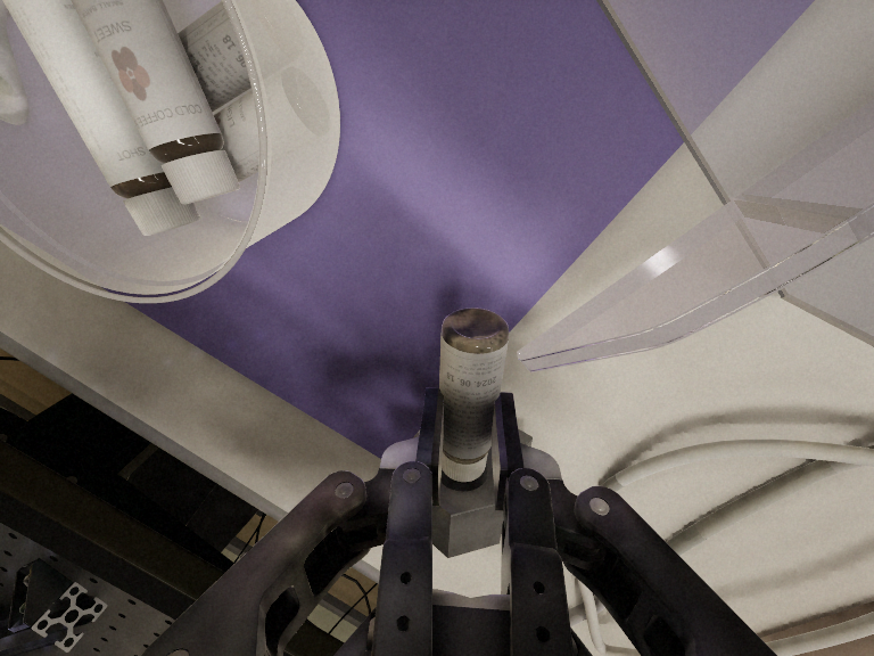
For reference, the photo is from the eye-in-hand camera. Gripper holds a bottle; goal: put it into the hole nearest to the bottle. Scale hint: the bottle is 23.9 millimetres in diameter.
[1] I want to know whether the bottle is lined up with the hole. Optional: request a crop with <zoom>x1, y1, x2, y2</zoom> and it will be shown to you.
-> <zoom>300, 240, 620, 560</zoom>
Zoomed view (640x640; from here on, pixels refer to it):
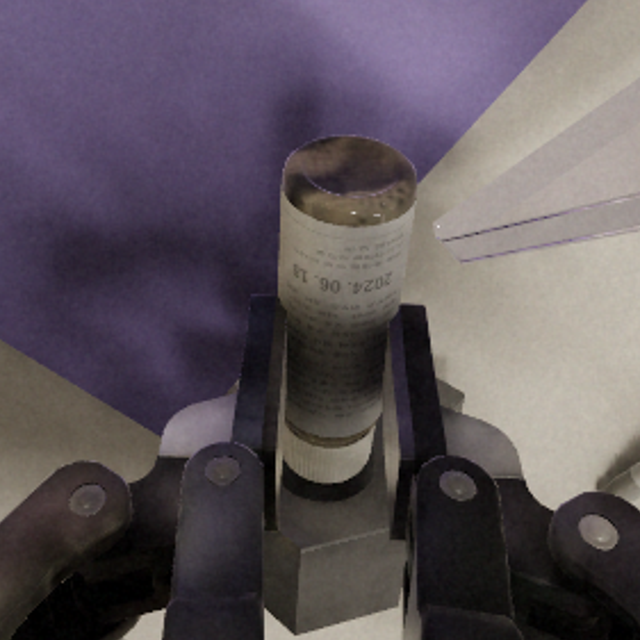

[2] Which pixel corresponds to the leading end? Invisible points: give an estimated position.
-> x=324, y=444

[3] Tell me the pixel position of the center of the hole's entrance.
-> x=322, y=457

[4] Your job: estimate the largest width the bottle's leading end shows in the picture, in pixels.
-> 92 px

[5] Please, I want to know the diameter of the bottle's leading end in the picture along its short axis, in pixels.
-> 77 px

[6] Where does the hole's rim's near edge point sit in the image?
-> x=318, y=501

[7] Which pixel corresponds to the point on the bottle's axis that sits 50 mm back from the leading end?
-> x=339, y=284

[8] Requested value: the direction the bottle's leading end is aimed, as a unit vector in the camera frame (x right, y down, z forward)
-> [-0.02, 0.82, 0.58]

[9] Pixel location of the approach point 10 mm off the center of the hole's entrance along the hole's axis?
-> x=324, y=426

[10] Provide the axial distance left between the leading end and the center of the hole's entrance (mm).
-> 3.8 mm

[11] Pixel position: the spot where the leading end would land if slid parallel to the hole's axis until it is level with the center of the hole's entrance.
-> x=323, y=456

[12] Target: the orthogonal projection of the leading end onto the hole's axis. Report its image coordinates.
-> x=322, y=445

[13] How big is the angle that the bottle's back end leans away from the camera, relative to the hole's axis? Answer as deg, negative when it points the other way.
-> -7.1

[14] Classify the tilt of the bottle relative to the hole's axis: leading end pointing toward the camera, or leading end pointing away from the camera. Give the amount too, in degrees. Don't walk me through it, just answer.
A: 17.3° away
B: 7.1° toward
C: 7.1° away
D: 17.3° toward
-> C

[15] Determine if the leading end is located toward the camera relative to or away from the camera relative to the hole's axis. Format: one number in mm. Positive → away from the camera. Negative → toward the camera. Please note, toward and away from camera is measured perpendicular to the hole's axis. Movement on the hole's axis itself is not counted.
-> 0.4
